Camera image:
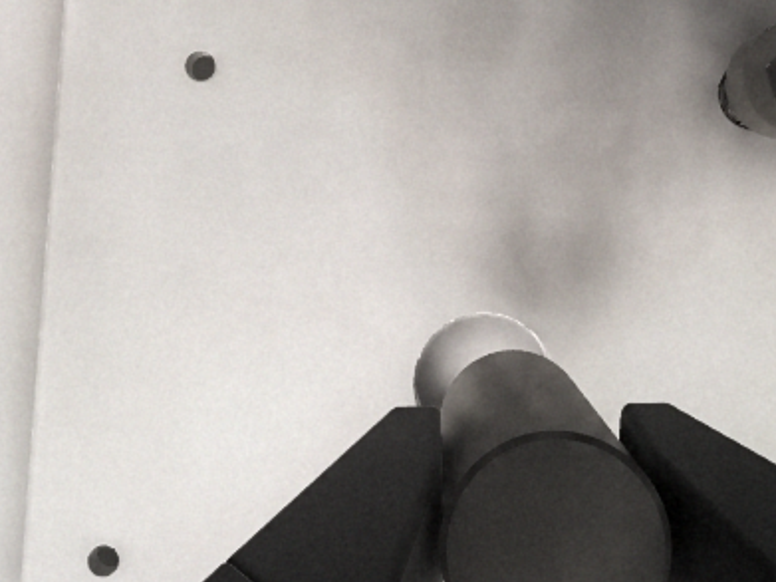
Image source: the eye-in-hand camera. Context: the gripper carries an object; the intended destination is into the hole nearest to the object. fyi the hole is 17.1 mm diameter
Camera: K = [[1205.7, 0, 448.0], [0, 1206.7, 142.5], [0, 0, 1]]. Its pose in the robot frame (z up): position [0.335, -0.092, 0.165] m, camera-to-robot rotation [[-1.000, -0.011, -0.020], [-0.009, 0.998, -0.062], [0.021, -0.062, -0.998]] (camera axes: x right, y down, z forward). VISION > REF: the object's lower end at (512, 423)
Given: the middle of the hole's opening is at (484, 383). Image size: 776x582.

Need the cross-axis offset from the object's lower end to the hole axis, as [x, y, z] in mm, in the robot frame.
[2.3, -2.0, 0.0]
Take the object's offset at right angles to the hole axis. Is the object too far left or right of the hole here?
right
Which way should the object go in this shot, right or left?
It should go left.
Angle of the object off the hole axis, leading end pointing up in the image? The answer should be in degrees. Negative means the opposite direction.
0
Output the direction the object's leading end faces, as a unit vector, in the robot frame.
[-0.01, -0.01, -1.00]
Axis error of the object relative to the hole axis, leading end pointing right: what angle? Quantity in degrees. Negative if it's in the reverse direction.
1
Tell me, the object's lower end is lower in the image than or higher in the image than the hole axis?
lower
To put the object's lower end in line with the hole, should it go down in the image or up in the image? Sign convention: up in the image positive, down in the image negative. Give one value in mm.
2.0
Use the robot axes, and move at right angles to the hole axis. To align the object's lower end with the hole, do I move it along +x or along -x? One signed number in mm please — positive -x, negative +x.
-2.3
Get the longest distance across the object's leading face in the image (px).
149 px
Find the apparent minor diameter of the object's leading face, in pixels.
146 px
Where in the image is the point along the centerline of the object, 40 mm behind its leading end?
(544, 516)
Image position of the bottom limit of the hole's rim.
(484, 454)
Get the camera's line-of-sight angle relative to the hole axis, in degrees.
8°
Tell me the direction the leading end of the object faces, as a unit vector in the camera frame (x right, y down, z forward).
[-0.01, 0.06, 1.00]
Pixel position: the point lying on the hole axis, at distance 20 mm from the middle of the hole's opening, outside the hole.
(493, 409)
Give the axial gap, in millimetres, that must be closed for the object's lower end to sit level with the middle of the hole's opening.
Unclear from nearly end-on: roughly 14 to 30 mm. A side view would settle it.
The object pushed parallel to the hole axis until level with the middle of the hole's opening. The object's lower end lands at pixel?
(502, 400)
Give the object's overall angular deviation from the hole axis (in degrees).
1°
